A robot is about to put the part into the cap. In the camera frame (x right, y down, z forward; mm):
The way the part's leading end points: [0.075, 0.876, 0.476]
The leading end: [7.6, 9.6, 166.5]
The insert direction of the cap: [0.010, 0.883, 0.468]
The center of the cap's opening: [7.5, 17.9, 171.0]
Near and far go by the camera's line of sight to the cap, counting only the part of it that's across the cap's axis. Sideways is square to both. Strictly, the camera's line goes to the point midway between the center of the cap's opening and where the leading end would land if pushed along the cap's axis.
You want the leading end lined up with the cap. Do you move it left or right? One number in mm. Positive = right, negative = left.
0
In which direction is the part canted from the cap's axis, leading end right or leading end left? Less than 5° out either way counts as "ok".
ok
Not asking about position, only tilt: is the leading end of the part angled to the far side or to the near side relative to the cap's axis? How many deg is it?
1° to the far side
